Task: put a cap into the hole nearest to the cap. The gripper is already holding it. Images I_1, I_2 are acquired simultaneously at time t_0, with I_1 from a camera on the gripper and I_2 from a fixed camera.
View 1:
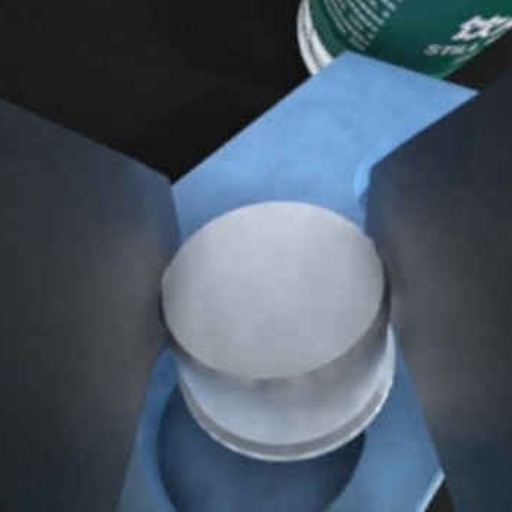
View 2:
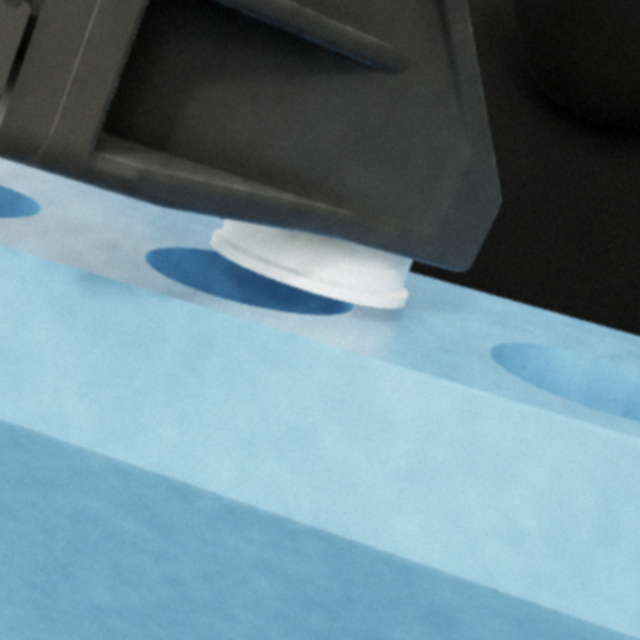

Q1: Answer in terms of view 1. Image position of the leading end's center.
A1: (284, 348)

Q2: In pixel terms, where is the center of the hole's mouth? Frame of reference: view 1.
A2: (249, 403)

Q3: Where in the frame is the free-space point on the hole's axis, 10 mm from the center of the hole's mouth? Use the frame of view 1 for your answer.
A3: (238, 375)

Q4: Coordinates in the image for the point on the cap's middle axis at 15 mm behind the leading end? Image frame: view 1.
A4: (272, 287)

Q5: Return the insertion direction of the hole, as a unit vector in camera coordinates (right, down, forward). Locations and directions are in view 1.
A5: [0.13, 0.66, 0.74]

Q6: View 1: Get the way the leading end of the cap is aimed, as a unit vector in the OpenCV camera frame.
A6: [0.13, 0.71, 0.69]

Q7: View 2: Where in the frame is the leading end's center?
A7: (307, 272)

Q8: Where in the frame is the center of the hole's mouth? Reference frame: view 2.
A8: (249, 279)

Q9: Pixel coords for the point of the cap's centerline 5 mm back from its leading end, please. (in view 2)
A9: (317, 241)

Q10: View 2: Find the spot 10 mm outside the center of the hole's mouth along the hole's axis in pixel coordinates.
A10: (264, 218)

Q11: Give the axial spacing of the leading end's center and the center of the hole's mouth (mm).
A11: 3.7 mm

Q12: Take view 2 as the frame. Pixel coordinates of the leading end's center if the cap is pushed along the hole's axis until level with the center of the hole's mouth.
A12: (301, 294)

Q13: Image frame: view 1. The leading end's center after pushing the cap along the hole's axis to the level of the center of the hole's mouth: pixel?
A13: (286, 359)

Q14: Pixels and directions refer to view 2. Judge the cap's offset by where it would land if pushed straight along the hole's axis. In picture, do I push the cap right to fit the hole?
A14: No

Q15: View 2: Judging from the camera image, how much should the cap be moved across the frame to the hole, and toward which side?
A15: 8.6 mm toward the left

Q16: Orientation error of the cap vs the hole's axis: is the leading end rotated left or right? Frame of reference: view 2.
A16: left

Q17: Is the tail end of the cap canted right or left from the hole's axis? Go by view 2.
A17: right

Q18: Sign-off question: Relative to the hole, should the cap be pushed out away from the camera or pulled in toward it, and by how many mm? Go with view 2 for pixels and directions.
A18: Out away from the camera, 1.4 mm

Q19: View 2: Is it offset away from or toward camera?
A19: Toward

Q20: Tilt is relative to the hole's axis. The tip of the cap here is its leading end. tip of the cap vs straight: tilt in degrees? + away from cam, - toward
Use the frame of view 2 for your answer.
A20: -2°

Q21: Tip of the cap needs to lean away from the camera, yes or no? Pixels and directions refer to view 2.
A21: Yes
